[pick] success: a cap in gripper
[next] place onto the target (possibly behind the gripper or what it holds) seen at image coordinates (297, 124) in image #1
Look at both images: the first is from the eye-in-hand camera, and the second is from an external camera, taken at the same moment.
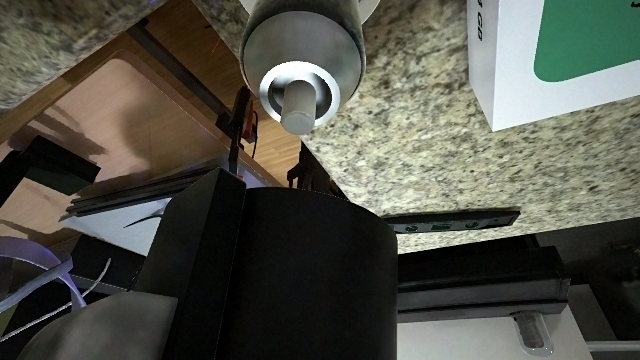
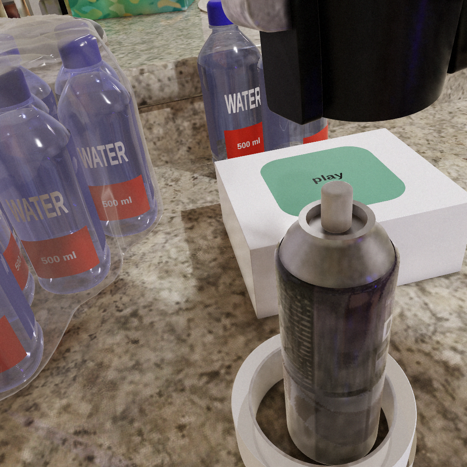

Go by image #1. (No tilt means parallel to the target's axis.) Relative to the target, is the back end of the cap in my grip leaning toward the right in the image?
No
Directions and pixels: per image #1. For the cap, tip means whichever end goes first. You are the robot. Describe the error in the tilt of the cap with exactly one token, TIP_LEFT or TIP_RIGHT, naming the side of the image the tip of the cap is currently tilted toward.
TIP_RIGHT
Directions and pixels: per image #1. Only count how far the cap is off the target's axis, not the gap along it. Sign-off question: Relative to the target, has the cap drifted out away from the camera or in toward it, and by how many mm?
Out away from the camera, 6.3 mm
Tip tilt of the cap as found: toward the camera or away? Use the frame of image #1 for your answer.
As found, the tip is tilted 2.7° toward the camera.
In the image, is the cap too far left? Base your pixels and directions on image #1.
No
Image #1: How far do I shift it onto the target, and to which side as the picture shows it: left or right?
4.7 mm to the left
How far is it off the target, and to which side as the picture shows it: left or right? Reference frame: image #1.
4.7 mm to the right
